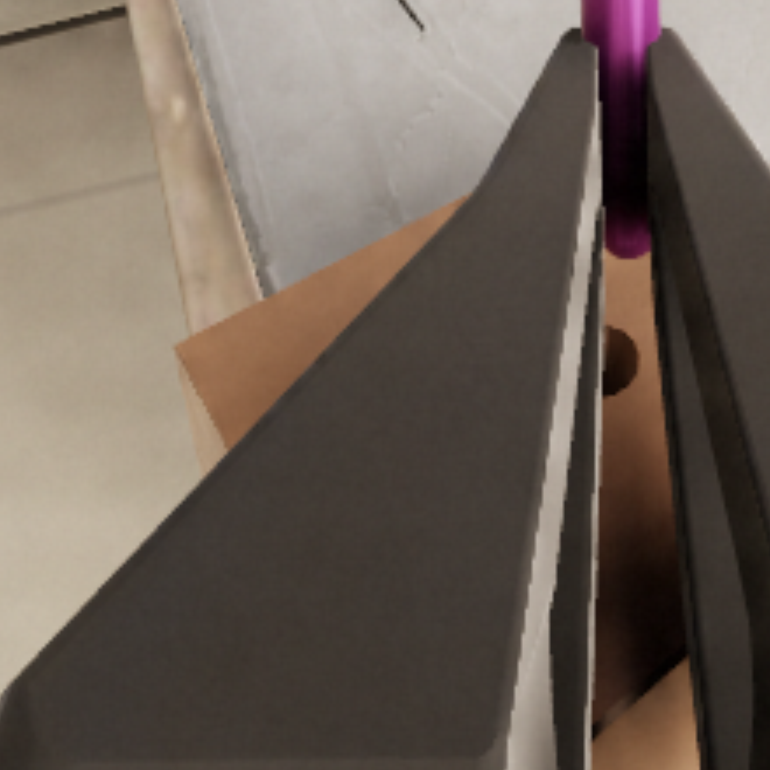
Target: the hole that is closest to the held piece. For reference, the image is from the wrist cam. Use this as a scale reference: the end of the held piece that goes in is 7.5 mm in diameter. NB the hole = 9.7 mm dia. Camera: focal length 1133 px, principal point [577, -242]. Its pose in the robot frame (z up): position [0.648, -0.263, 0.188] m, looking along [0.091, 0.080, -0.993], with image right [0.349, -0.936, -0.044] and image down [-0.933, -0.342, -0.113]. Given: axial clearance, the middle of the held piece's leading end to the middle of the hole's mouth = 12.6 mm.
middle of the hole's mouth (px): [593, 360]
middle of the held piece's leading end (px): [628, 240]
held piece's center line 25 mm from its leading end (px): [620, 30]
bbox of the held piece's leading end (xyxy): [594, 216, 663, 266]
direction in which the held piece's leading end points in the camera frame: [0.04, 0.94, 0.33]
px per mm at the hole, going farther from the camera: 7.7
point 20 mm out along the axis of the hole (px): [581, 199]
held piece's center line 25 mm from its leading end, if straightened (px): [615, 26]
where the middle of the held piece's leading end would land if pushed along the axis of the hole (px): [634, 338]
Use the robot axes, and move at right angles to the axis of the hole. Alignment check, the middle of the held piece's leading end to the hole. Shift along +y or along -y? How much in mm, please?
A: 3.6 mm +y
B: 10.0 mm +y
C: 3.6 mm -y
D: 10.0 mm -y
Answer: A
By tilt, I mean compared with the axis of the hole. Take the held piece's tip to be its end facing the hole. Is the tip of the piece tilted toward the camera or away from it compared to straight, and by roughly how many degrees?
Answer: Away from the camera, 1.8°
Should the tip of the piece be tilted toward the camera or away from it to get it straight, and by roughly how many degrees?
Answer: Toward the camera, 1.8°
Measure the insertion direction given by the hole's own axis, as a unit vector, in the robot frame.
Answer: [-0.84, -0.36, -0.41]
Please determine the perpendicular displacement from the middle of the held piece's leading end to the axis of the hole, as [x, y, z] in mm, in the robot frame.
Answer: [-2.7, 3.6, 2.4]
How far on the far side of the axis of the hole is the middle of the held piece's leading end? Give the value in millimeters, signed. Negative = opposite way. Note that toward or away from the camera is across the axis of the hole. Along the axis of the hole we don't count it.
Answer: 2.4
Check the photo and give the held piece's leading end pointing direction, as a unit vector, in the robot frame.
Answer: [-0.84, -0.34, -0.43]
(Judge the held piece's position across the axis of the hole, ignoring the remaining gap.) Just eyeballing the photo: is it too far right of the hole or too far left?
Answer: It's too far right.
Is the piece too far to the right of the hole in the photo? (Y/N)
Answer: Y
